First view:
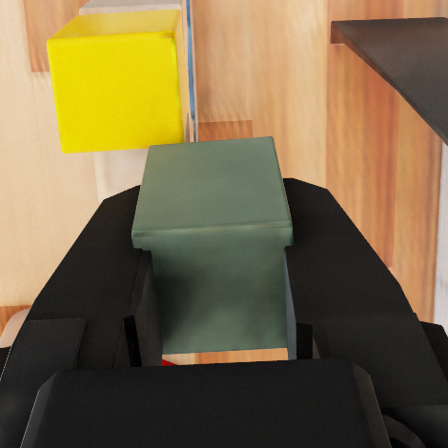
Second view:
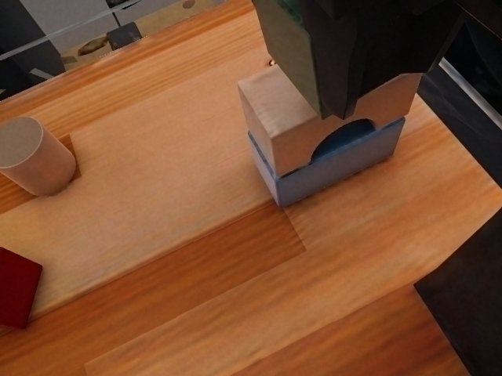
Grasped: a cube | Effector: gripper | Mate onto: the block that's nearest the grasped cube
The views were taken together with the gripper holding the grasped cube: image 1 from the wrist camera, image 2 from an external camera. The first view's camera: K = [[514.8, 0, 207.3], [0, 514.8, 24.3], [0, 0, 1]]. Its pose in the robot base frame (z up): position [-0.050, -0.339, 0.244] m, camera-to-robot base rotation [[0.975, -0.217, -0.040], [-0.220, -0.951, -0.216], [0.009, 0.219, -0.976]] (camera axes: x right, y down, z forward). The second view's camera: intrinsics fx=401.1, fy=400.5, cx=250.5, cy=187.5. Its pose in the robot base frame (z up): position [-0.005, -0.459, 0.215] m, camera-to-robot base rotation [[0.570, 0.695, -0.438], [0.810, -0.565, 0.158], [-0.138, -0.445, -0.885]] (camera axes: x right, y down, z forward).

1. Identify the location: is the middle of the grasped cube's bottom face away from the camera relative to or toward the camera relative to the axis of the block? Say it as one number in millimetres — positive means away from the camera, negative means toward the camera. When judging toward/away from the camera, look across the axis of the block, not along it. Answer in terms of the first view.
-8.5

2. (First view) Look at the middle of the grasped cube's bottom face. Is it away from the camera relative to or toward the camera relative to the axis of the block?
toward

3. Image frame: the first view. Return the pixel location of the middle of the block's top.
[141, 155]

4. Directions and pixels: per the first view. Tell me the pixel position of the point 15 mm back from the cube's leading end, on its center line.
[216, 240]

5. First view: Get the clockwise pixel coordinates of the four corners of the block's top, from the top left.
[87, 108], [188, 103], [193, 201], [97, 205]

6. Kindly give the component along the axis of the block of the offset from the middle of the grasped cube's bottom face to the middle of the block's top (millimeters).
31.9

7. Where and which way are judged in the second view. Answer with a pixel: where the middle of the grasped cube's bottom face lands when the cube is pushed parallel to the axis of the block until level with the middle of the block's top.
[336, 126]

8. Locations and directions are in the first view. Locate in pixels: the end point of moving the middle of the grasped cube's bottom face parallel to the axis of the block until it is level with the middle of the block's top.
[213, 136]

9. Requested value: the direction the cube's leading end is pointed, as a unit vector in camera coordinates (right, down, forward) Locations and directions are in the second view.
[0.25, 0.41, 0.88]

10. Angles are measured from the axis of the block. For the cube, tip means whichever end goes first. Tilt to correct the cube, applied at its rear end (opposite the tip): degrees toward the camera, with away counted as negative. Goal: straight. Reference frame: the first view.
6.6°

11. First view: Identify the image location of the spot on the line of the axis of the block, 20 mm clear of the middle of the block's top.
[132, 191]

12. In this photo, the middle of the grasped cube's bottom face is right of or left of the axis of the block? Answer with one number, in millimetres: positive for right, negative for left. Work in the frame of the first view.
+20.5

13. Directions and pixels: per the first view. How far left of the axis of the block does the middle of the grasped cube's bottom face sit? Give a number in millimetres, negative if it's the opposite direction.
-20.5

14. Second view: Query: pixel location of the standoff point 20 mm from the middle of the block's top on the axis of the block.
[288, 47]

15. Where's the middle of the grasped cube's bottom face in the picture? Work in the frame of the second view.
[342, 56]

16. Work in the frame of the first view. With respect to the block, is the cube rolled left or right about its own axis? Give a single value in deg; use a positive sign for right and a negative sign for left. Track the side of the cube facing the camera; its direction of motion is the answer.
-2.4

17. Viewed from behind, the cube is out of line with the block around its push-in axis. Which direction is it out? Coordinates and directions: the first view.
Counterclockwise

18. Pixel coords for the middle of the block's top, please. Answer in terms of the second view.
[291, 89]

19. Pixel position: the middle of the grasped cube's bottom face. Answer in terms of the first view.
[216, 194]

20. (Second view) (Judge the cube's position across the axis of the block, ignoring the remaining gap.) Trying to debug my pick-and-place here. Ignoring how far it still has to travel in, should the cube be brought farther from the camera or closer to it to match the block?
Farther

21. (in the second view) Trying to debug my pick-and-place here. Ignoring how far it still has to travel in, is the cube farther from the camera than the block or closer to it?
Closer
